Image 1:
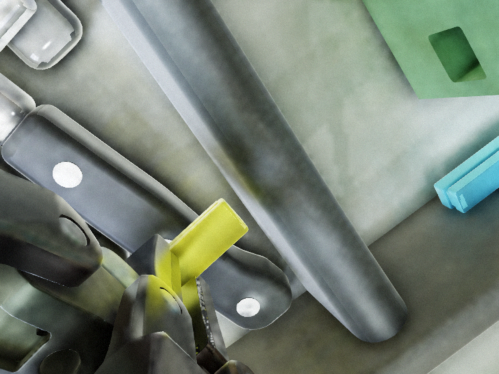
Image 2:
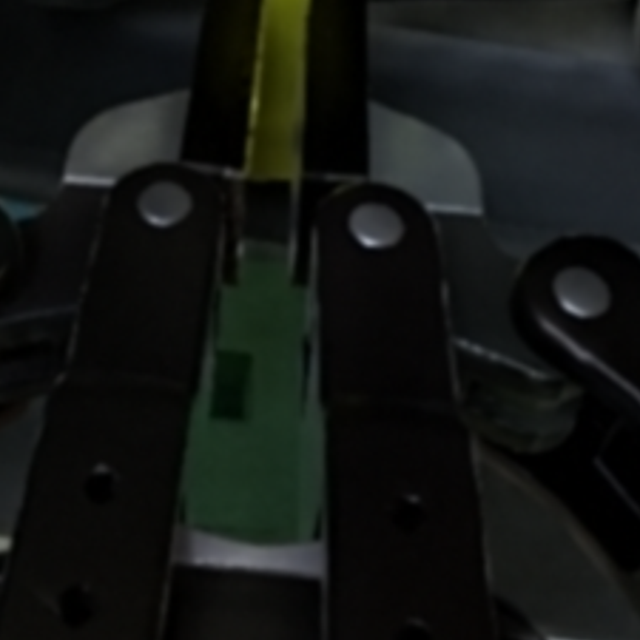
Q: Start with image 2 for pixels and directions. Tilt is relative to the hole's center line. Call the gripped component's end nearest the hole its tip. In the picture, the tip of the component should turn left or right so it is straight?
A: left
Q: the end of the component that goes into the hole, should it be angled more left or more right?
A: left
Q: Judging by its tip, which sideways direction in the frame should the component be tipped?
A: Left
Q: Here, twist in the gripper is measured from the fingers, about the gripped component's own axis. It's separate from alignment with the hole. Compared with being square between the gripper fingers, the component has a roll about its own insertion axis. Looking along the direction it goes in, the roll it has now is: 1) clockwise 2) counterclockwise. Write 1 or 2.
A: 2
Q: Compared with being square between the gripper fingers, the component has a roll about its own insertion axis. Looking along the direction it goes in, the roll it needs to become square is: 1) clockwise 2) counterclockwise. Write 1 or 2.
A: 1
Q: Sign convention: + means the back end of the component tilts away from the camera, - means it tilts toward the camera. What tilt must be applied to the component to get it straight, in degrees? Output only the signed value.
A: +3.7
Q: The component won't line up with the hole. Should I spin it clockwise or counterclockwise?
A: Spin it 3.7° clockwise.
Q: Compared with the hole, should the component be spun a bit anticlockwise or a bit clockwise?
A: clockwise
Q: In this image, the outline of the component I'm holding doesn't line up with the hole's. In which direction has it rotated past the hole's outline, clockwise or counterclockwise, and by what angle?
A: Counterclockwise, 3.7°.
